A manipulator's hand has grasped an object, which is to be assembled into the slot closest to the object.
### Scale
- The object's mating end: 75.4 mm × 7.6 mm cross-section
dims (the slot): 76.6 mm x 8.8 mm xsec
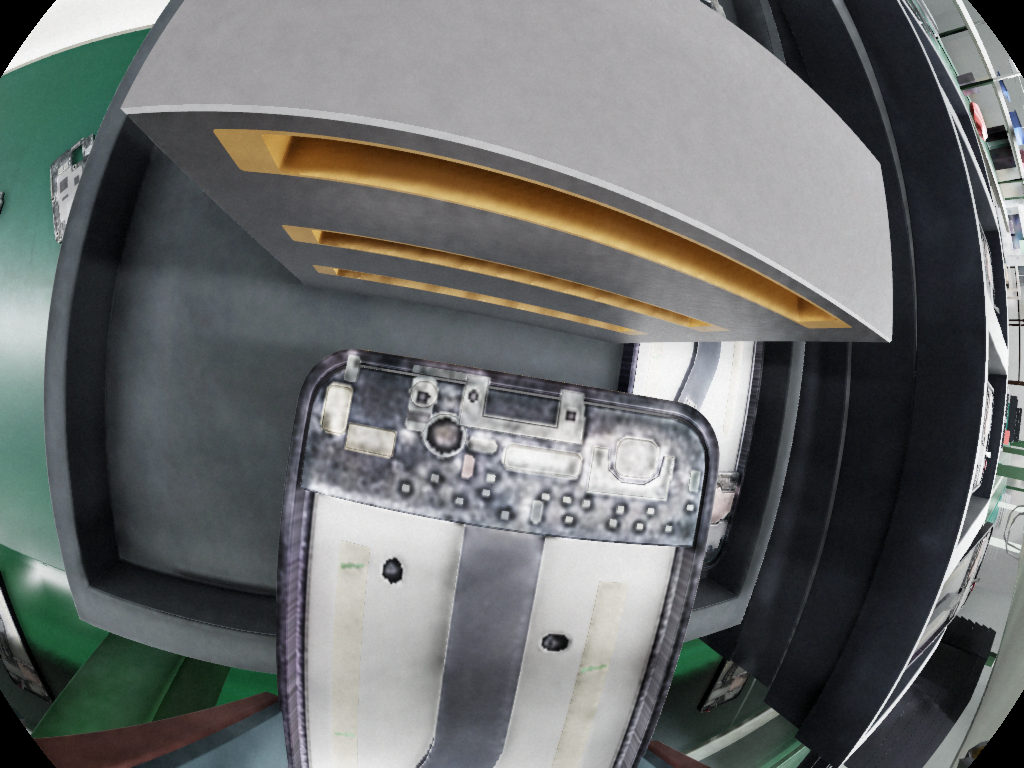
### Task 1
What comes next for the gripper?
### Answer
Tilt the object's tail end 10° away from the camera, pivoting on its leading end. Twist it 16° clockwise, as seen from its tail end. Move the object 0.6 mm toward the camera. Then push it straight in.
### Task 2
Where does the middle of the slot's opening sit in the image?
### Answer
(538, 280)
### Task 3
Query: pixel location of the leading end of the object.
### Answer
(521, 378)
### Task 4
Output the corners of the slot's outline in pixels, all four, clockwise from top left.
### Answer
(310, 228), (715, 325), (687, 327), (318, 243)
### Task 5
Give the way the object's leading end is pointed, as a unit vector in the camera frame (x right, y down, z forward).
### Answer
[0.16, -0.98, 0.15]
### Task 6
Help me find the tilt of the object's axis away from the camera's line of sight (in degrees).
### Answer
80°
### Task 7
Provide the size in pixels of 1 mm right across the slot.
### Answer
5.8
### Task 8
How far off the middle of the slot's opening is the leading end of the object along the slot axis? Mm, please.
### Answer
17.2 mm
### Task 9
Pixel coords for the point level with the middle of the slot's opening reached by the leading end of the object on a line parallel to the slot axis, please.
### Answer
(537, 280)
